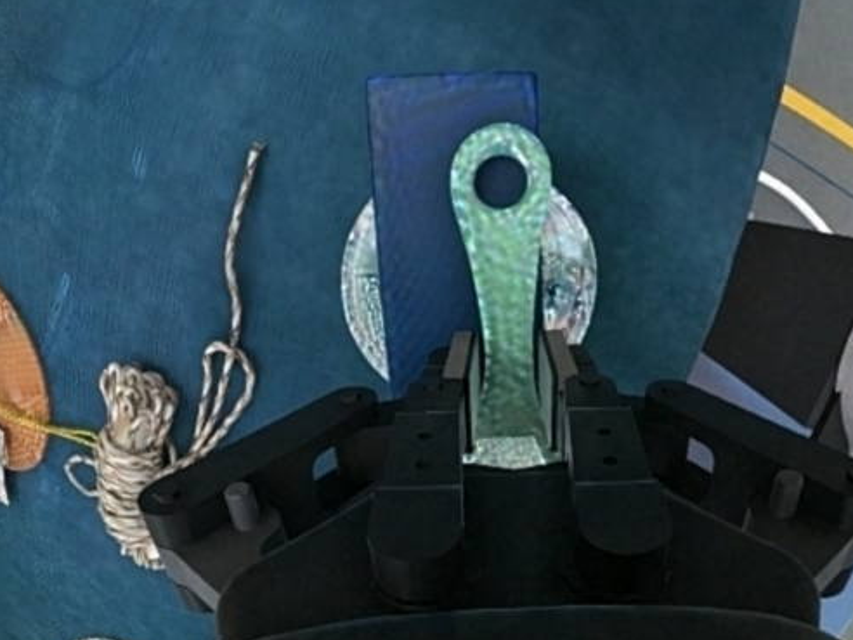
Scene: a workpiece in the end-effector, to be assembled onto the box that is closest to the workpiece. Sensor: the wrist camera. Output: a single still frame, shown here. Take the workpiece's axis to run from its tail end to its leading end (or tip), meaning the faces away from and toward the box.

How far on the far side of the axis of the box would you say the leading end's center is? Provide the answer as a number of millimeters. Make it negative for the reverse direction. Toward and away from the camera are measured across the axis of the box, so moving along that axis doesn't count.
22.6
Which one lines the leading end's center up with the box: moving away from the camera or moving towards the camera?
towards
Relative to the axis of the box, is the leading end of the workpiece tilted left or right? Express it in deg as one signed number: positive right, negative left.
1
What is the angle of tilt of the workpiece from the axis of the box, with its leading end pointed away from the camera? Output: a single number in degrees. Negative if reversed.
1
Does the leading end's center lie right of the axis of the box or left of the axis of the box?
right
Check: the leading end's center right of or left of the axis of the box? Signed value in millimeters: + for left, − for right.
-10.5
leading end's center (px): (508, 385)
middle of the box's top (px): (462, 320)
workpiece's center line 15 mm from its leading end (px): (511, 403)
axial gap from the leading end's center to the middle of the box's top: 4.1 mm
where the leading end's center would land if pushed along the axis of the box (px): (506, 380)
